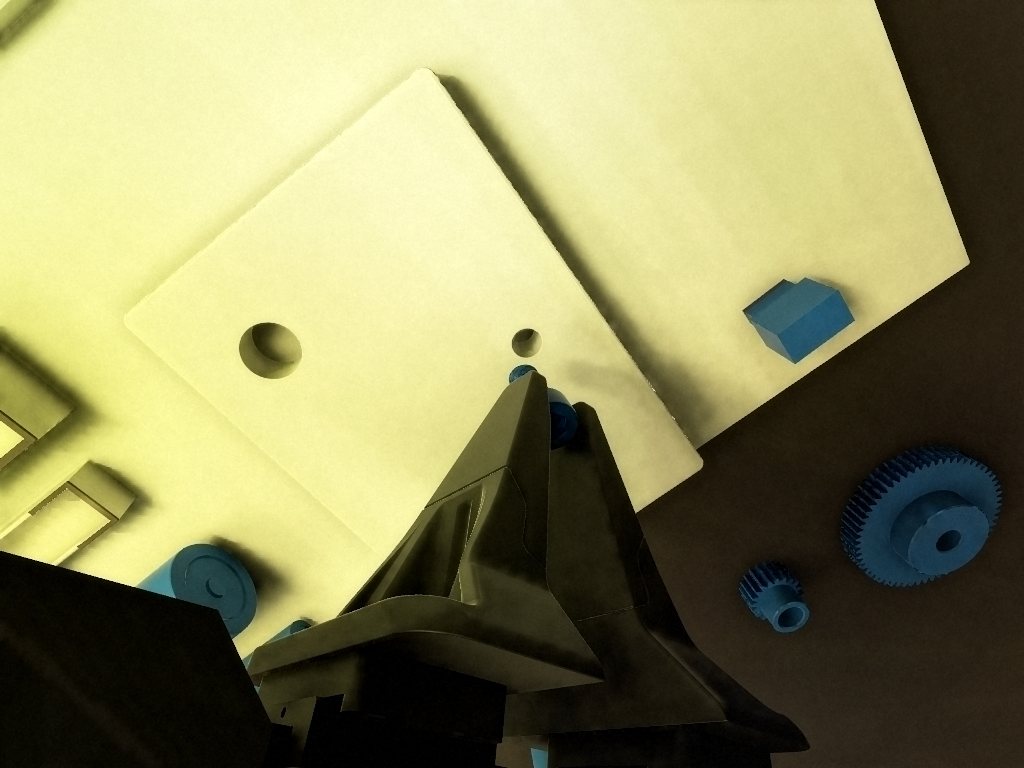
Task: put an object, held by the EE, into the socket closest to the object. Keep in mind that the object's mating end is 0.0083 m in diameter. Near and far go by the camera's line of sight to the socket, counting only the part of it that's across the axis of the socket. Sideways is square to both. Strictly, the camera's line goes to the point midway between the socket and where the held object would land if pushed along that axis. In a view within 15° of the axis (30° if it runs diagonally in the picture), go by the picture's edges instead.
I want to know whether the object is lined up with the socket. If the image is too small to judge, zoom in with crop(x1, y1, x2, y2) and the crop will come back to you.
crop(470, 290, 570, 390)
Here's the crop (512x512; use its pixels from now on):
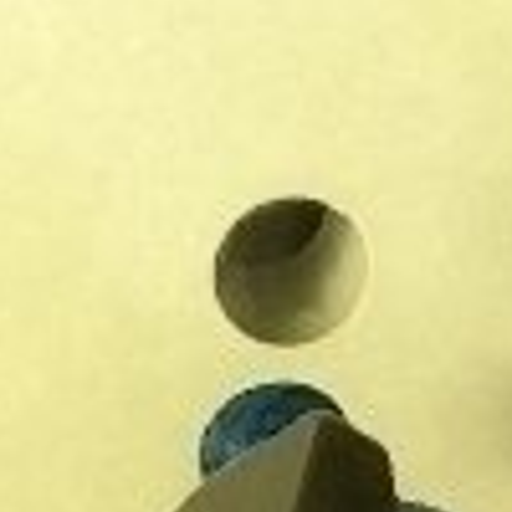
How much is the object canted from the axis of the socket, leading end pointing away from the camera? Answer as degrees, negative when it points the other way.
-4
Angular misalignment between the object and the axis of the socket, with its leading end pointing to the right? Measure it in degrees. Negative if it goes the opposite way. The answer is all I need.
-4
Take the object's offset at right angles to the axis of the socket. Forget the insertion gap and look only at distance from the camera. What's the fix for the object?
Move it toward the camera.
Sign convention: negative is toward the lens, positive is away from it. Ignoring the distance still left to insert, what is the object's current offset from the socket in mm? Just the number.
1.8
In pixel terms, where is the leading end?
[273, 447]
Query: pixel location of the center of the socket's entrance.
[292, 273]
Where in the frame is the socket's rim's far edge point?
[320, 339]
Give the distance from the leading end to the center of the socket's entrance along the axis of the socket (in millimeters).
17.7 mm
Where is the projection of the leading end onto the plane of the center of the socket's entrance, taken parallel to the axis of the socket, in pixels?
[227, 333]
